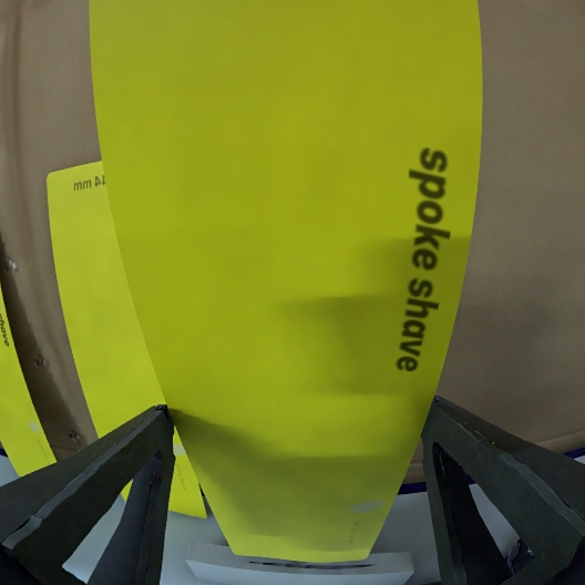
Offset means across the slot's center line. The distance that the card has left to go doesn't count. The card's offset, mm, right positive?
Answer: -8 mm

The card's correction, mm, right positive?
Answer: 8 mm

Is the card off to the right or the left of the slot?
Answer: It's off to the left.

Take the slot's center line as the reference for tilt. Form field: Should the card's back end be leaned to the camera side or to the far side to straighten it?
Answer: The back end should be leaned 4° to the far side.

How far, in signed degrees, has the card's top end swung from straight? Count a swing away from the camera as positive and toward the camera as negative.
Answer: -4°
